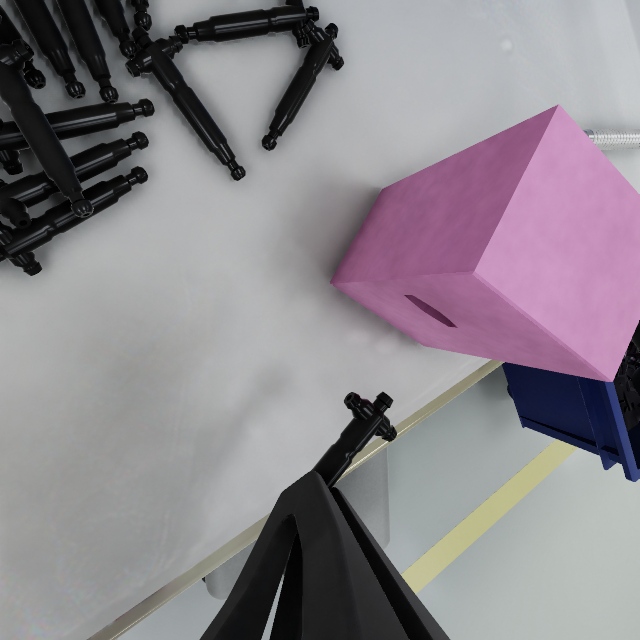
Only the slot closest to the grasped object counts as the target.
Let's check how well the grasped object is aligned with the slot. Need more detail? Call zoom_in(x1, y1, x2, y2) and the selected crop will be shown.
zoom_in(240, 200, 600, 560)
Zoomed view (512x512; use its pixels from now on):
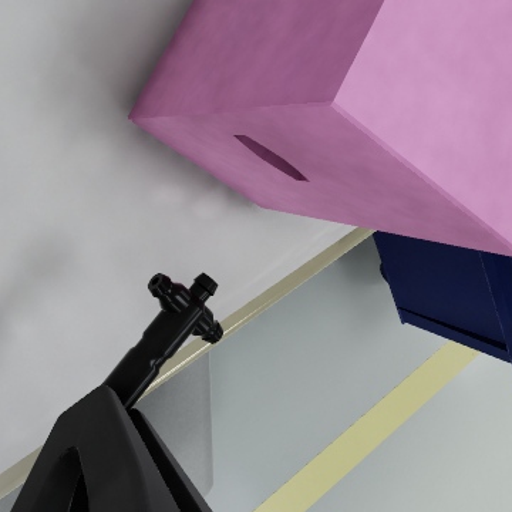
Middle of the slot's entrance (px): (271, 158)
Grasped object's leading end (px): (210, 278)
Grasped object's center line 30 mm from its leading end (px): (125, 384)
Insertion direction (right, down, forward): [0.48, -0.87, 0.13]
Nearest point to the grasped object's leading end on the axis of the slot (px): (209, 279)
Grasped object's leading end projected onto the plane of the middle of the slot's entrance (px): (274, 154)
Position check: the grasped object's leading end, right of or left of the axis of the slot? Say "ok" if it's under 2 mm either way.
ok
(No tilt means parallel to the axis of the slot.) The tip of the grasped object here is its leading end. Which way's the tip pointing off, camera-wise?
Away from the camera.
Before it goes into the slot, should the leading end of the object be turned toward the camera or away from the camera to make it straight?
toward
